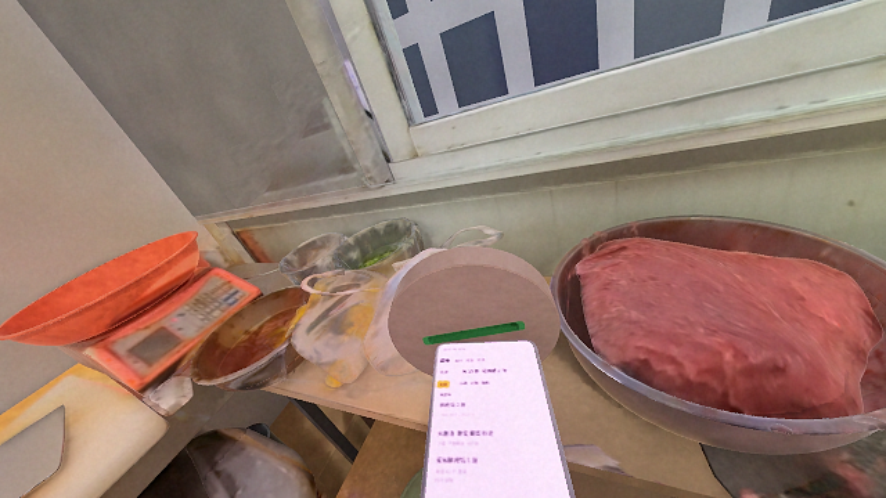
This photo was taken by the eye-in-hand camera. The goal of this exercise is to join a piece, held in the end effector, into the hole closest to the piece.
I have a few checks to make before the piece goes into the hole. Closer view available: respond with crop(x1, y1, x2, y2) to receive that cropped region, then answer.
crop(350, 198, 650, 498)
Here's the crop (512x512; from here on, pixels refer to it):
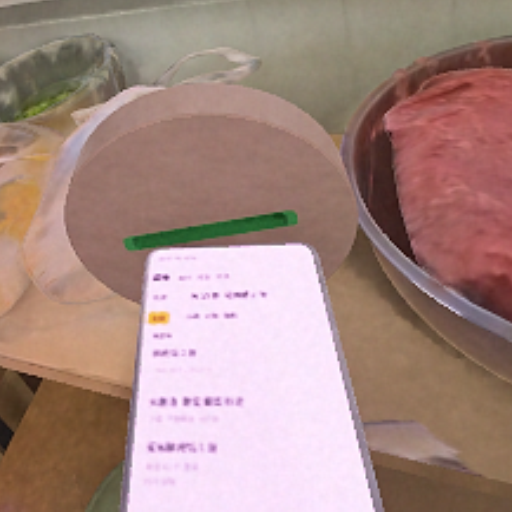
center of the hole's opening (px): (207, 231)
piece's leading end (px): (229, 248)
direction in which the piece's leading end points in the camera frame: [0.06, -0.52, 0.85]
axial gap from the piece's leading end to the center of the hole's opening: 18 mm
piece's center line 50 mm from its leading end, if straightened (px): (236, 354)
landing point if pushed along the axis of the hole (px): (227, 218)
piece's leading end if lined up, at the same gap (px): (208, 261)
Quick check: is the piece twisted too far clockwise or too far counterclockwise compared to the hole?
clockwise
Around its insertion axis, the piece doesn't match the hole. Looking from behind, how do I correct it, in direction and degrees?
Counter-clockwise by 10°
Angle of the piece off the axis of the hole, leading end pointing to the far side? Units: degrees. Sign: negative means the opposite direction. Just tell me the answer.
1
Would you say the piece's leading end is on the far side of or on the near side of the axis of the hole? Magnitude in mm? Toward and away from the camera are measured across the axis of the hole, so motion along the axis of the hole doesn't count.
near side, 9 mm
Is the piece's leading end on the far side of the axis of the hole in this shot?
no
